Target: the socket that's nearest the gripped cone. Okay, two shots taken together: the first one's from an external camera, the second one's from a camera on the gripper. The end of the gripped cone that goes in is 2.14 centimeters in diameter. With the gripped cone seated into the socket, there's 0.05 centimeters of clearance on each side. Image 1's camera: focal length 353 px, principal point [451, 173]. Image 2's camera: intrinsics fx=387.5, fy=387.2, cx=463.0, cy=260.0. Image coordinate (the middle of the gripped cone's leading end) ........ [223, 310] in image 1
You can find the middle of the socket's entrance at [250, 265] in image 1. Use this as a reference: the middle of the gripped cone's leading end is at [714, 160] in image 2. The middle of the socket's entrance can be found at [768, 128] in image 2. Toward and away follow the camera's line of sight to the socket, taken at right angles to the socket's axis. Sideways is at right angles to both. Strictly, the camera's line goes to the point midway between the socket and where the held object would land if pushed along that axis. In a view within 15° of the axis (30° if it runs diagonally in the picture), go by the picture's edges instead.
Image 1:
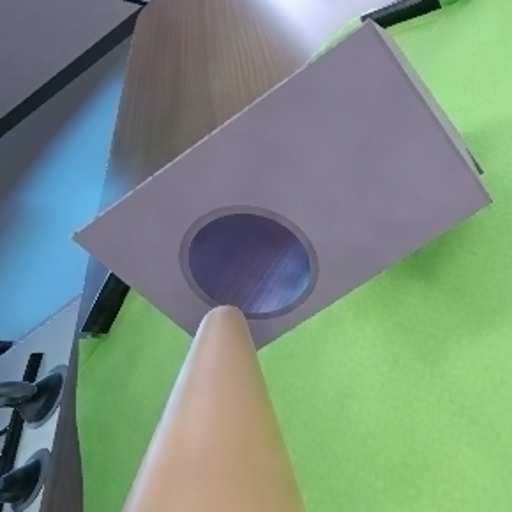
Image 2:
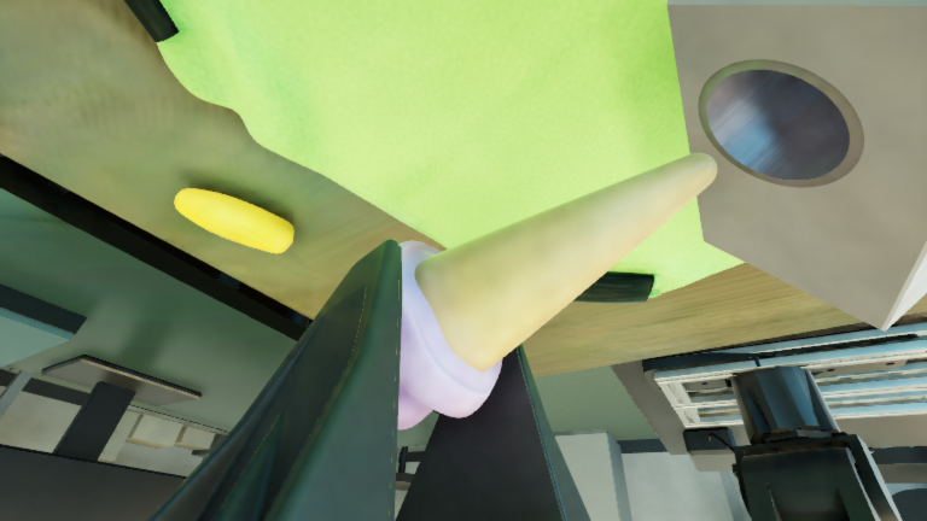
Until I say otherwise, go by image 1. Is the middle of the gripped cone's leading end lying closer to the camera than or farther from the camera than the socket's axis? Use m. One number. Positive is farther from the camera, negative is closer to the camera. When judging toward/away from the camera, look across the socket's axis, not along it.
+0.0019
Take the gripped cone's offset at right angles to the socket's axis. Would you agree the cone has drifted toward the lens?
No
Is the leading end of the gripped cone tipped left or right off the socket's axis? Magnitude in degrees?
25° left
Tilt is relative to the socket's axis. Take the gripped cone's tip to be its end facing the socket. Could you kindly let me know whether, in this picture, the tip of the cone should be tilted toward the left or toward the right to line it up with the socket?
The tip should be tilted toward the right.
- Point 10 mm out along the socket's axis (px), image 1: [224, 299]
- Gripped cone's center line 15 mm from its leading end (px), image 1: [218, 396]
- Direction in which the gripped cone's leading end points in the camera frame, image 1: [-0.43, -0.51, 0.74]
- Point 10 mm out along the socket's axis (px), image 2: [724, 169]
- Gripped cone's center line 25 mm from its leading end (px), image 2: [581, 238]
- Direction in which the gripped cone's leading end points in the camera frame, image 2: [0.77, -0.50, -0.40]
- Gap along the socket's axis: 0.0101 m
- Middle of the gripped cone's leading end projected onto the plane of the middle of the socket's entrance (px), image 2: [758, 119]
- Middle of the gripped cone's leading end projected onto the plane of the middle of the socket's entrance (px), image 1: [250, 275]
